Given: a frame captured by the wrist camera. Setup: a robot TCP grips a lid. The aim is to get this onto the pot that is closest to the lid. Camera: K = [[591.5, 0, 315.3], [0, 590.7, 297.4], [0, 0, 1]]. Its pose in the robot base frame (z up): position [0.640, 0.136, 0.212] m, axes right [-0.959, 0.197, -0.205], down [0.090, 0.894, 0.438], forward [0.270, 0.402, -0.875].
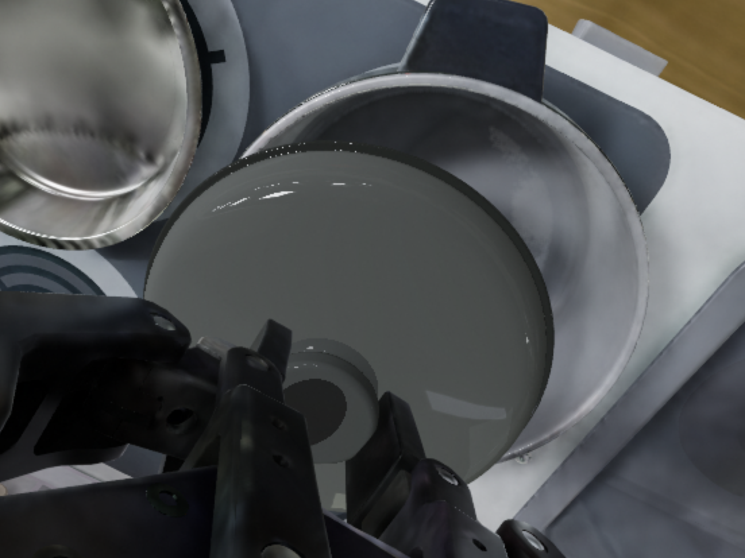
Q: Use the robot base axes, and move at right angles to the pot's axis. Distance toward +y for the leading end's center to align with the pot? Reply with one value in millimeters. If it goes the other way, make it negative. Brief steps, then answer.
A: Move to the right ≈ 17.4 mm, along [-0.93, 0.37, 0.00]
Move further from the camera ≈ -17.3 mm, along [0.37, 0.93, 0.00]
y: 17.4 × 0.37 + -17.3 × 0.93 = -9.7 mm
Answer: -9.7
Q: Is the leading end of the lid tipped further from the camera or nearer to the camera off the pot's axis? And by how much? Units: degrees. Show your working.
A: Leading end at [336, 343]
30 mm back along its center line: [317, 405]
If it were straight, that would be at [316, 403]
The difference has a component of 1.6 px further from the camera
At about 3.13 px/mm, that's 1.6 / 3.13 = 0.5 mm
Its rear end leans asin(0.5 / 30) = 1° that way, so its leading end points nearer to the camera
Answer: Nearer, 1°
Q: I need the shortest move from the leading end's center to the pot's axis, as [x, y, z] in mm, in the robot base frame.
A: [-22.5, -9.6, 0.0]
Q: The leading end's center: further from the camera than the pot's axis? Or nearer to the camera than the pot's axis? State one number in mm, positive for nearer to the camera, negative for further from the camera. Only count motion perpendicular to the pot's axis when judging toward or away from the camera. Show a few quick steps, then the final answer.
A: Leading end at [336, 343], pot at [408, 305]
Gap along the axis ≈ 1.9 mm
Pushed straight on, it lands at [337, 340]
Its miss has a component of 51.2 px further from the camera
Scale that way ≈ 2.97 px/mm
Offset = 51.2 / 2.97 = 17.2 mm
Answer: -17.2
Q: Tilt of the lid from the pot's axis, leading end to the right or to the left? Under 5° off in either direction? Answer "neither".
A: neither
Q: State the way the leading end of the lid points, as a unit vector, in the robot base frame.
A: [0.00, -0.02, -1.00]
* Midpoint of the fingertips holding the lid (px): [319, 390]
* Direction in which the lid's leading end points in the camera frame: [0.20, -0.46, 0.87]
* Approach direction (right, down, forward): [0.20, -0.44, 0.88]
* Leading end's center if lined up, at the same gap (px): [407, 308]
